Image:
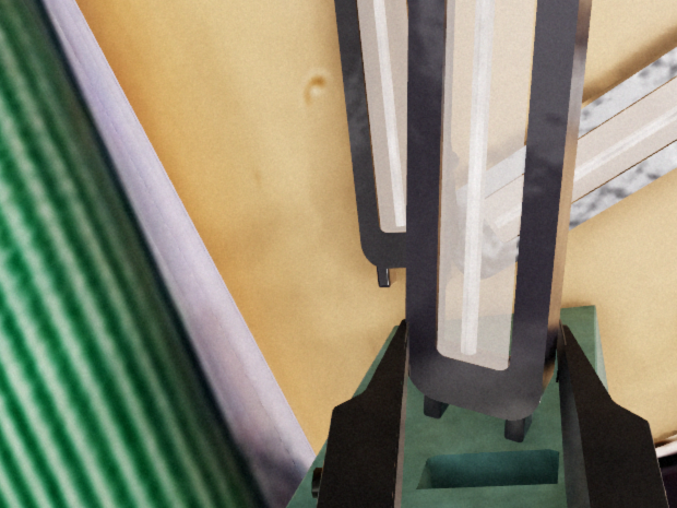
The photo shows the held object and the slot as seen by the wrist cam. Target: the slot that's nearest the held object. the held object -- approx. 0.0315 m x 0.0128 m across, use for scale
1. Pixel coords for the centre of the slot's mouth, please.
(488, 468)
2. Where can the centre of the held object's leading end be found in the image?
(477, 419)
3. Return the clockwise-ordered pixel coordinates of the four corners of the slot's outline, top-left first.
(428, 455), (559, 448), (557, 483), (416, 489)
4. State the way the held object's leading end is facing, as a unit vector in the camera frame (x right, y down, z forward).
[-0.01, 0.92, 0.40]
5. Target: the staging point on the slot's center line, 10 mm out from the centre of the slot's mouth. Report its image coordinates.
(481, 431)
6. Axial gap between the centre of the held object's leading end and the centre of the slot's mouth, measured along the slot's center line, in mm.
13.4 mm
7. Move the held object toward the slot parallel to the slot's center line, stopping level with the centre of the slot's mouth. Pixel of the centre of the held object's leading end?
(487, 469)
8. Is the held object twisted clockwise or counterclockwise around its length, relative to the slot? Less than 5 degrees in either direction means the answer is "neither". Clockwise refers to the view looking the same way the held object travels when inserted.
clockwise
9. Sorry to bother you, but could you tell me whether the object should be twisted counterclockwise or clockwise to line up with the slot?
Counterclockwise
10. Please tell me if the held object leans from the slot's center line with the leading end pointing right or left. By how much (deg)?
left, 11.8 degrees
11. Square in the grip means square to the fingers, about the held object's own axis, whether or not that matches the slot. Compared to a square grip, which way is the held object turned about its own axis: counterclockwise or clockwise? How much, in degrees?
clockwise, 21.0 degrees
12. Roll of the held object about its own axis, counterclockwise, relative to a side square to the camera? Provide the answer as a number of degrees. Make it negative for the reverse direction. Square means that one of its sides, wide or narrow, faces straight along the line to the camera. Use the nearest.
-17.5
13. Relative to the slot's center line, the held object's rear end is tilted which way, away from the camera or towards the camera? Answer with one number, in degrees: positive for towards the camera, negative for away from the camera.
9.8
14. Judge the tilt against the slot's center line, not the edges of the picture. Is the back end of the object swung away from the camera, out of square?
No
